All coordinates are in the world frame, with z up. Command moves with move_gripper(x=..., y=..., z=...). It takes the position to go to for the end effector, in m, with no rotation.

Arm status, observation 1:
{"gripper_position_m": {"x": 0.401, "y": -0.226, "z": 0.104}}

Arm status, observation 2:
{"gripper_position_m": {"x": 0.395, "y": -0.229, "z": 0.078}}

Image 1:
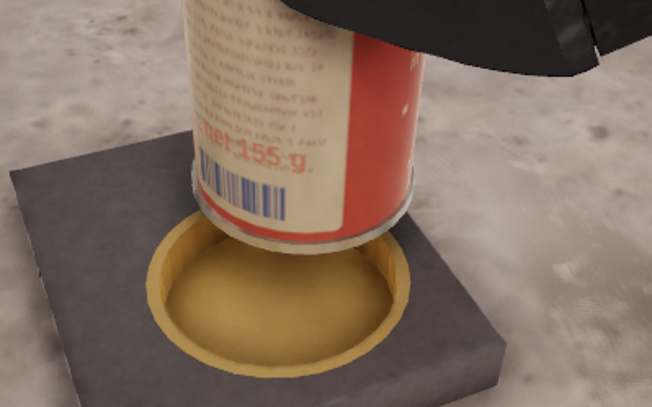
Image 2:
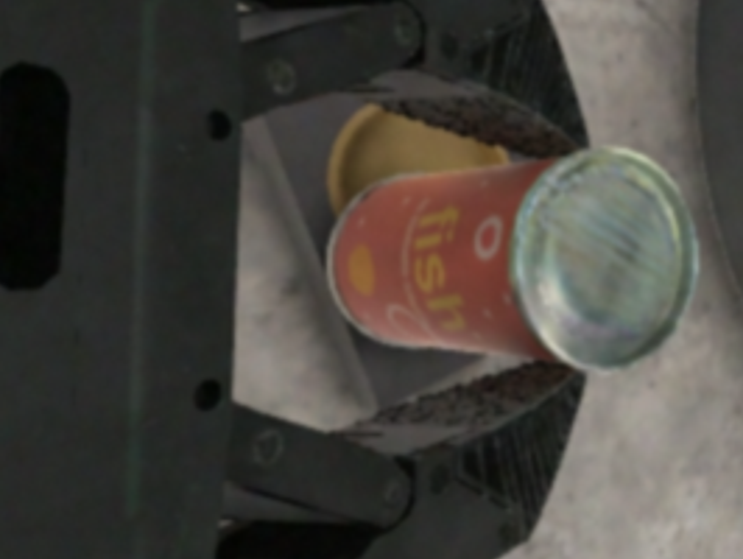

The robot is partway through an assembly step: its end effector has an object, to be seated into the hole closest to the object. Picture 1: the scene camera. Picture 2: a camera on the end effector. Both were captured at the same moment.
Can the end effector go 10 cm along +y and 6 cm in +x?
move_gripper(x=0.455, y=-0.129, z=0.078)
